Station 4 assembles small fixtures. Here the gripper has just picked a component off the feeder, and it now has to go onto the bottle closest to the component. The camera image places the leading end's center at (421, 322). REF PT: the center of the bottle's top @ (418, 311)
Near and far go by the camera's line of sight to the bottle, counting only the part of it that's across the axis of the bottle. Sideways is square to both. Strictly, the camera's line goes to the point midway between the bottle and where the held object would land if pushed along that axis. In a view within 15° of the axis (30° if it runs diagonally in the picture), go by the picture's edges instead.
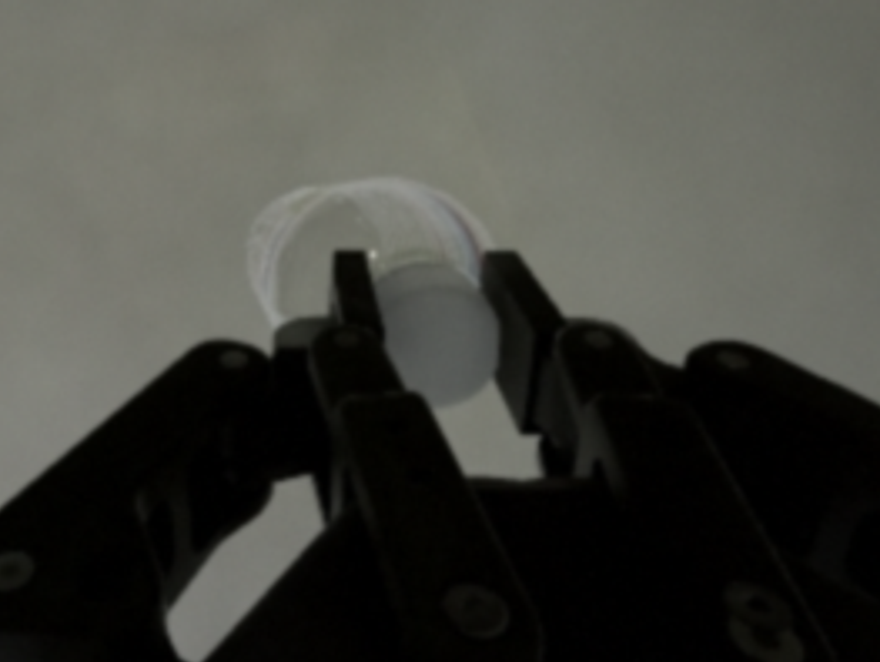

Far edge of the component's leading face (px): (476, 352)
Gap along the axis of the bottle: 11.9 mm
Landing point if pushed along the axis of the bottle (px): (406, 314)
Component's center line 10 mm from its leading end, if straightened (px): (435, 330)
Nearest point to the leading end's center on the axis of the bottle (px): (433, 319)
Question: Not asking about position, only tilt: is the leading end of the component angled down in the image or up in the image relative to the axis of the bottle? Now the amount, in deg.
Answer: 13.8 degrees up
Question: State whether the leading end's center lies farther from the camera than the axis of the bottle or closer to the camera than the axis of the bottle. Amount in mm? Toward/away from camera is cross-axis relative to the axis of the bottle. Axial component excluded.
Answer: 2.0 mm closer
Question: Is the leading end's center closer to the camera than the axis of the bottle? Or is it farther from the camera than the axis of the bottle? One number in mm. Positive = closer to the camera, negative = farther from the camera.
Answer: 2.0
